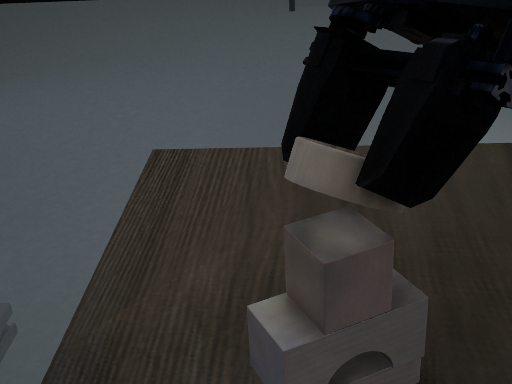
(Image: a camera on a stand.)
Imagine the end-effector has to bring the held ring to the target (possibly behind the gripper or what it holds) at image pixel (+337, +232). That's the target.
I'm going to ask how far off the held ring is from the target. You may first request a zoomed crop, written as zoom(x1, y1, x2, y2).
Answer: zoom(240, 80, 440, 280)
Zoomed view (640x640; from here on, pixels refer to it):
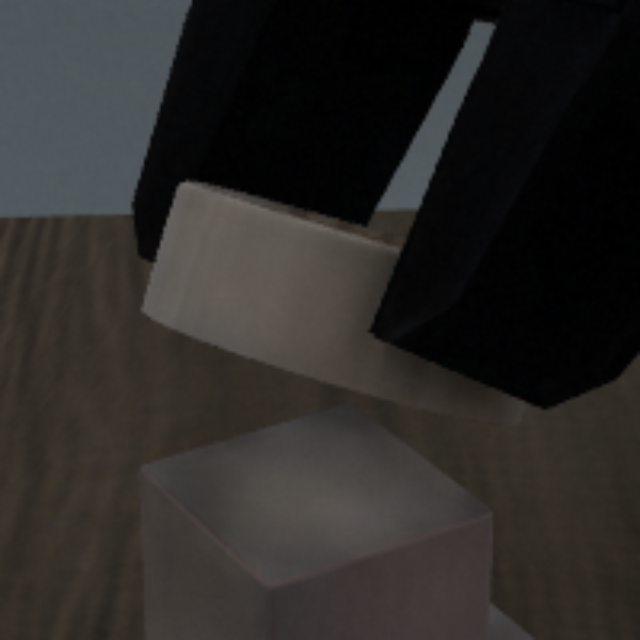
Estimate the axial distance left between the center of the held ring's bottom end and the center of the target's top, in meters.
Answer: 0.0157 m
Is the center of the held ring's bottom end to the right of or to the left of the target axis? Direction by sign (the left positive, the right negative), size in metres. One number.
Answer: -0.0017
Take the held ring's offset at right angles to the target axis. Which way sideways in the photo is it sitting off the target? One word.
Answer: right
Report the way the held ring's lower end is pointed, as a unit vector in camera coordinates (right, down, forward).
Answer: [-0.28, 0.95, 0.12]
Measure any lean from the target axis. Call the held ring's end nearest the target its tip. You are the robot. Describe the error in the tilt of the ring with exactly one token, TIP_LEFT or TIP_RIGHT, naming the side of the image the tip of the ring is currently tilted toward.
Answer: TIP_LEFT
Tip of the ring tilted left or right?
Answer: Left
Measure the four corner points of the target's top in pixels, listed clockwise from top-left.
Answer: (133, 464), (352, 398), (501, 510), (267, 587)
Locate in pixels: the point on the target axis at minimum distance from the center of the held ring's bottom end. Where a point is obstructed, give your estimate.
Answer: (313, 360)
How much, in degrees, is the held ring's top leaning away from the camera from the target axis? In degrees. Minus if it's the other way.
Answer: 23
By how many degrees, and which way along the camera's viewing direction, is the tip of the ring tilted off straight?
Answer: 23° toward the camera
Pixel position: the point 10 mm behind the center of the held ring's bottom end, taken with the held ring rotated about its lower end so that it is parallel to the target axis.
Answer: (329, 281)
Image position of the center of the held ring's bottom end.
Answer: (328, 365)
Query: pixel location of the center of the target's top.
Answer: (313, 486)
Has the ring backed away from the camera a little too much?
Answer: No
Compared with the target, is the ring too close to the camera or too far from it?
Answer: Too close
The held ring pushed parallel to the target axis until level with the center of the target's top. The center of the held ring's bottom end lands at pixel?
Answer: (328, 492)
